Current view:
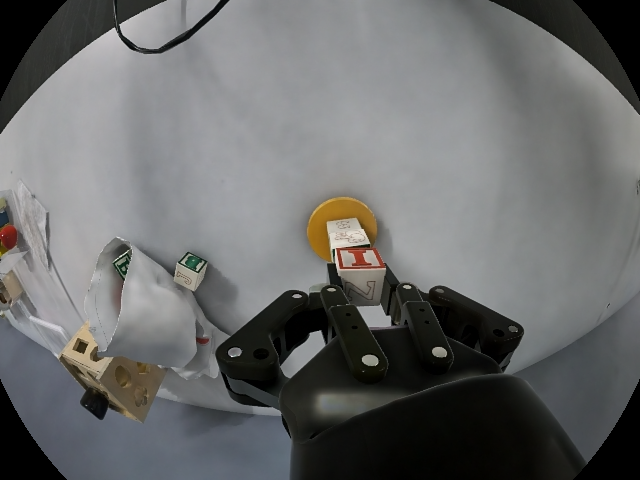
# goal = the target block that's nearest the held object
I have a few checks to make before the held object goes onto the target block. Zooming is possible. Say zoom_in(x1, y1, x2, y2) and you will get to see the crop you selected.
zoom_in(290, 210, 390, 310)
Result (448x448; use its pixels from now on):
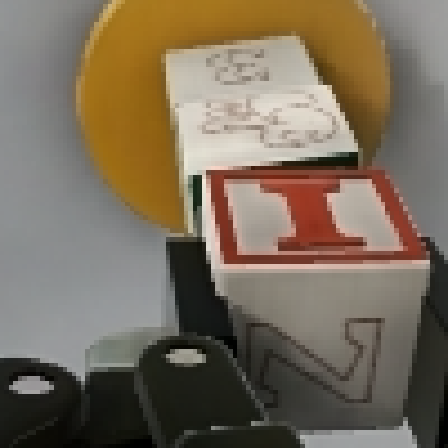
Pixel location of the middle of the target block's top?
[281, 237]
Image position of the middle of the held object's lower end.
[288, 248]
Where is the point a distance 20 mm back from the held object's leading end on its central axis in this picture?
[307, 315]
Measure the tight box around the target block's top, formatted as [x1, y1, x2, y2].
[184, 148, 369, 320]
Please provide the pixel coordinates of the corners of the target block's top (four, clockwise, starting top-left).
[184, 172], [362, 148], [369, 297], [204, 320]
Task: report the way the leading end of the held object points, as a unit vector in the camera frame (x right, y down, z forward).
[-0.02, -0.41, 0.91]
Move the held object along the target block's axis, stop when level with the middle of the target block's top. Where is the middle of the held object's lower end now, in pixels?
[282, 225]
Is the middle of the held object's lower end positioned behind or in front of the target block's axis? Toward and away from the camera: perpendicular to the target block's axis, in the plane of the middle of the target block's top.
in front
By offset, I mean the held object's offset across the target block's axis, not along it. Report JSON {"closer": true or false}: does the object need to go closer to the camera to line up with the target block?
{"closer": false}
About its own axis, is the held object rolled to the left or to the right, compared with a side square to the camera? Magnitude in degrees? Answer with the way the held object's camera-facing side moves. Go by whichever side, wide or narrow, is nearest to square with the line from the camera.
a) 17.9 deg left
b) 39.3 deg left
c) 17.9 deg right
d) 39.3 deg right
c
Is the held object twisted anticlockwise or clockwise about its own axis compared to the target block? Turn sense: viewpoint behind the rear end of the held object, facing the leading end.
clockwise
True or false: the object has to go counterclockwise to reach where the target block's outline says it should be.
True.
